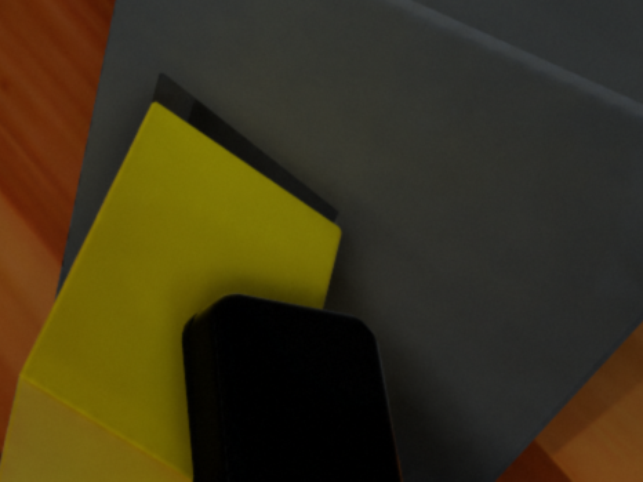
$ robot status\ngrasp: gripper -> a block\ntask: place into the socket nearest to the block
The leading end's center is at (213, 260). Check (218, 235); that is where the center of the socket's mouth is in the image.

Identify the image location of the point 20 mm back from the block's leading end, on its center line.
(168, 385)
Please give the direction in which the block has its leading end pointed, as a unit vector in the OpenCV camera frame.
[0.25, -0.62, 0.75]
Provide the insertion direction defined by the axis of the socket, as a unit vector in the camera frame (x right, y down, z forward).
[0.37, -0.60, 0.70]
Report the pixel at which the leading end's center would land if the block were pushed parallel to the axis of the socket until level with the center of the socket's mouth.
(229, 230)
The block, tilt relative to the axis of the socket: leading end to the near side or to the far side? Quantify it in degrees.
3 degrees to the far side
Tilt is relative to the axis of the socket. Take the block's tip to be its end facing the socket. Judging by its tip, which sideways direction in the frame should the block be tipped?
Right
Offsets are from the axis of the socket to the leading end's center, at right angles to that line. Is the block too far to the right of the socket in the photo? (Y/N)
Y
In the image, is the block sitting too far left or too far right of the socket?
Right
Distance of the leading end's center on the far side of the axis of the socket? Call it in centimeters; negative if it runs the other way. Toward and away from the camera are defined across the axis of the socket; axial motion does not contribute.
-0.23
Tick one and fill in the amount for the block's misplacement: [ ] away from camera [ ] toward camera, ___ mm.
Toward camera, 2.3 mm
